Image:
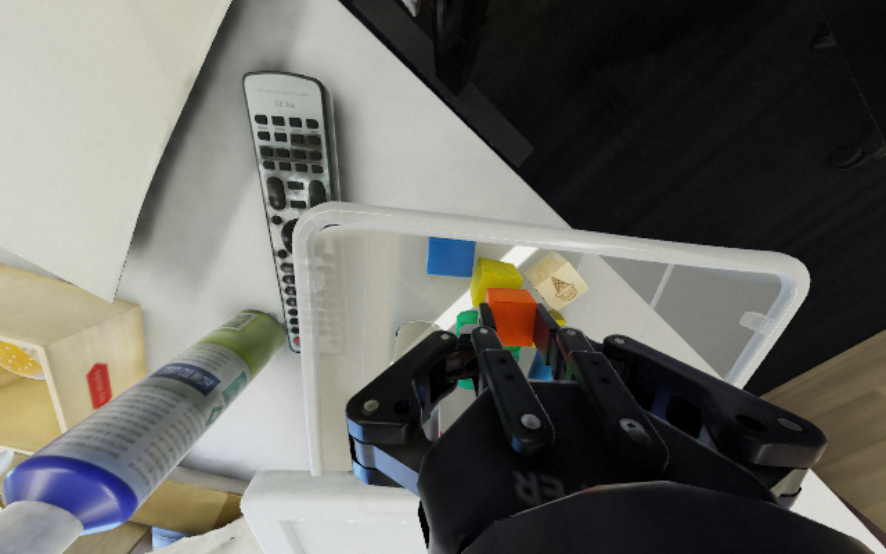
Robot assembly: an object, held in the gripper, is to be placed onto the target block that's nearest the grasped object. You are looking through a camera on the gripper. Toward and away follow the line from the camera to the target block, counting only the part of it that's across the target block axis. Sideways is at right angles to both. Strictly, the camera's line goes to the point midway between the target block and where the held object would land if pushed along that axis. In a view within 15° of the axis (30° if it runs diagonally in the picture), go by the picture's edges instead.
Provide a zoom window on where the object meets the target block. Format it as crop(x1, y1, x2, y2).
crop(430, 250, 570, 390)
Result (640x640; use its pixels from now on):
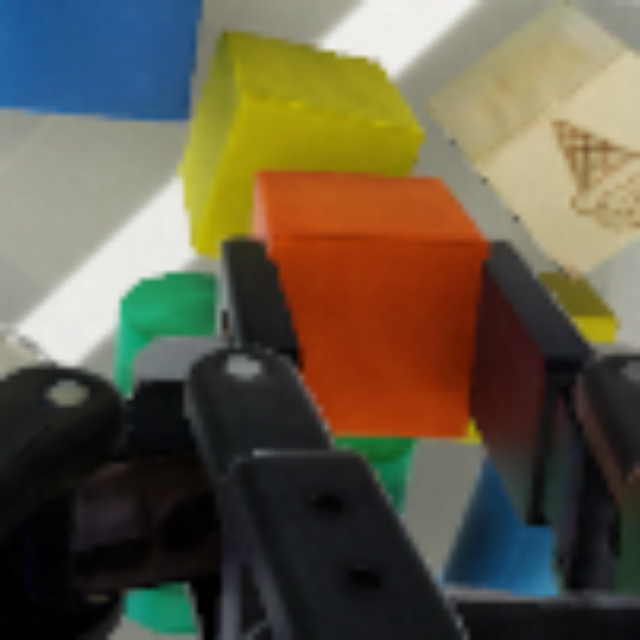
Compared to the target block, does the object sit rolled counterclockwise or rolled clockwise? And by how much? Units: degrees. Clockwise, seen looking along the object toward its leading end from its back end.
12 deg counterclockwise
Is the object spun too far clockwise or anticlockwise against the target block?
anticlockwise
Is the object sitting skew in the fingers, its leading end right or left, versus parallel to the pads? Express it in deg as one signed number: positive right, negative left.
-1
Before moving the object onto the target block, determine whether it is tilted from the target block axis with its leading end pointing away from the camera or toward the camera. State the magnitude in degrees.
7 deg away
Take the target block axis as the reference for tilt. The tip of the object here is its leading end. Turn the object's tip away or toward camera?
toward
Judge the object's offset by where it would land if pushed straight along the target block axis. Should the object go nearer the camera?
Yes
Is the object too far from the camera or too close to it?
Too far from the camera, by 8.7 mm.
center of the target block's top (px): [308, 196]
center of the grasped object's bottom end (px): [340, 261]
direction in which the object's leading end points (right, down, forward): [0.05, -0.27, 0.96]
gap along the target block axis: 7.5 mm
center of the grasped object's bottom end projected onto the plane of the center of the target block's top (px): [330, 238]
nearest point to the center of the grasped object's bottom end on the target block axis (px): [318, 217]
